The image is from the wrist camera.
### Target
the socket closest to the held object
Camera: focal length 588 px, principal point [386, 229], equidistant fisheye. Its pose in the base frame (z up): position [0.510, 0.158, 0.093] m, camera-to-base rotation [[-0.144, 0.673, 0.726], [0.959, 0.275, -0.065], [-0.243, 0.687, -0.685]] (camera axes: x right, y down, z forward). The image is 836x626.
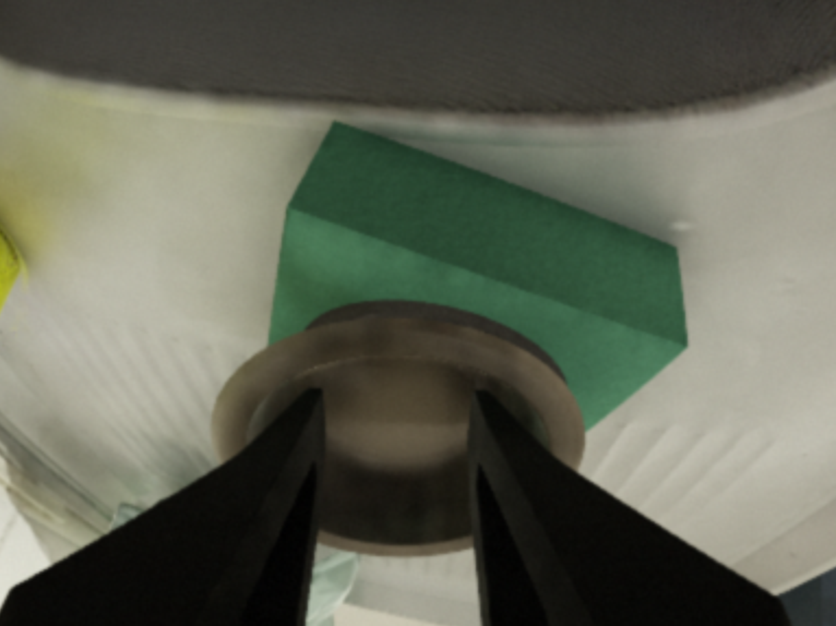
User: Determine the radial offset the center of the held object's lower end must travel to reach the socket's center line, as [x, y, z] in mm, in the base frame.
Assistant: [8.2, 6.1, 0.0]
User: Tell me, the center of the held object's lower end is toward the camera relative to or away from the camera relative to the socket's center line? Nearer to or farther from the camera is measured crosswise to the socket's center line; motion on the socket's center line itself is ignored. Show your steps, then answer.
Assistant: Leading end at [399, 402], socket at [429, 387]
Gap along the axis ≈ 9.9 mm
Pushed straight in, it lands at [410, 362]
Its miss has a component of 19.6 px toward the camera
Scale that way ≈ 2.29 px/mm
Offset = 19.6 / 2.29 = 8.6 mm
Final answer: Toward
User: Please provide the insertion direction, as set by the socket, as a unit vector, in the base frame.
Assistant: [0.00, 0.00, -1.00]
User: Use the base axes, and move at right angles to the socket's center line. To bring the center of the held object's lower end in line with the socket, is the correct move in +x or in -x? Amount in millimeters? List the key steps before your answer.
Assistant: Move right ≈ 5.6 mm, along [-0.07, 1.00, 0.00]
Move away from the camera ≈ 8.6 mm, along [1.00, 0.07, 0.00]
x: 5.6 × -0.07 + 8.6 × 1.0 = 8.2 mm
Final answer: +x, 8.2 mm
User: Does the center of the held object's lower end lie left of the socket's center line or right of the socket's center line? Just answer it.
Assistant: Left
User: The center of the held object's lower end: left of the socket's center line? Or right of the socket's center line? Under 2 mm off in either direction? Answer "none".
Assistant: Left
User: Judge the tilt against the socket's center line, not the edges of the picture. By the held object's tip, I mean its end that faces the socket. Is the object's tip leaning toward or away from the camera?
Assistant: It's leaning away from the camera.
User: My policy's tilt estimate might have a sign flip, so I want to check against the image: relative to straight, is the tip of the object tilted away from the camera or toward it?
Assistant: The tip is tilted away from the camera.
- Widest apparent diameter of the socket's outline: 241 px
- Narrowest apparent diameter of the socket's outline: 121 px
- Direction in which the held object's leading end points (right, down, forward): [0.05, -0.48, 0.88]
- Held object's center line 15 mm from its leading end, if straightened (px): [381, 467]
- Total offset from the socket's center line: 10.2 mm
